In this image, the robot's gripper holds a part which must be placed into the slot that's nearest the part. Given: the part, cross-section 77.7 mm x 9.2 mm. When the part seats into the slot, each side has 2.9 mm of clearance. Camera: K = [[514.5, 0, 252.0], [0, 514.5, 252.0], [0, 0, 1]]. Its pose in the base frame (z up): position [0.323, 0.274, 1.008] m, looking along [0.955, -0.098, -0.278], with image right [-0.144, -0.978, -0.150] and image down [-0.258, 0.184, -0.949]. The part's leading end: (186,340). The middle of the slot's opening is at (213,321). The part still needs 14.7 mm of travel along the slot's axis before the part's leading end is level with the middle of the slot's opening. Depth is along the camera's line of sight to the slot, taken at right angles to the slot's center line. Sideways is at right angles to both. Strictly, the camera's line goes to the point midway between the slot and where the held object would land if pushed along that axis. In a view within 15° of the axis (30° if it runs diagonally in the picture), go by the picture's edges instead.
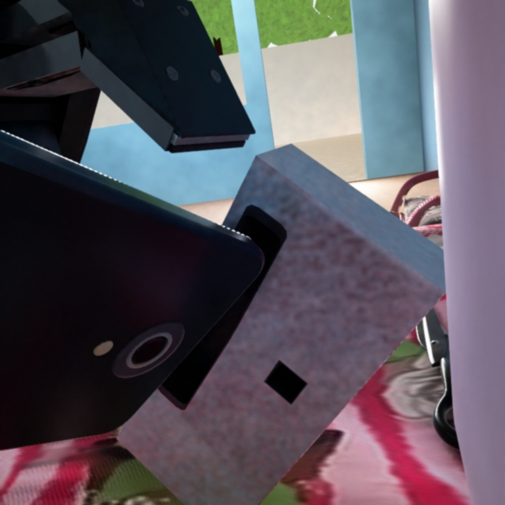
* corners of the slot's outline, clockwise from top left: (246,211), (286,241), (187,408), (158,382)
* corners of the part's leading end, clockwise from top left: (250,251), (266,269), (127,425), (115,404)
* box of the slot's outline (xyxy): [158, 211, 286, 408]
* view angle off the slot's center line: 44°
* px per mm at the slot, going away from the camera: 2.2
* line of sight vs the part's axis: 36°
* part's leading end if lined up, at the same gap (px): (186,341)
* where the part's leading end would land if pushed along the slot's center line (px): (213,320)
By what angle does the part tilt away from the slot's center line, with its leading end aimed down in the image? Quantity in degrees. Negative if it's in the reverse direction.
23
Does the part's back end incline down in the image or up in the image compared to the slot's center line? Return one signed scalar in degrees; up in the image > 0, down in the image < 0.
23
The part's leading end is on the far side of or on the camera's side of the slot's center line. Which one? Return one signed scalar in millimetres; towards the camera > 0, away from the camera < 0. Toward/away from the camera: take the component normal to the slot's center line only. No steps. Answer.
0.3
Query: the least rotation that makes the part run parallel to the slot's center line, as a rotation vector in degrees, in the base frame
[-18, -23, -1]
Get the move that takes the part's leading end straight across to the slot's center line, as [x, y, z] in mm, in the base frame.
[0.1, 0.1, -0.3]
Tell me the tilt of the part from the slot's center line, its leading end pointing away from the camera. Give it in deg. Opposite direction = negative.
19
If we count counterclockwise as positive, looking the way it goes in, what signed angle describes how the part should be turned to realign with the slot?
3°
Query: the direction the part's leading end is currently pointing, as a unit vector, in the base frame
[0.70, -0.53, -0.49]
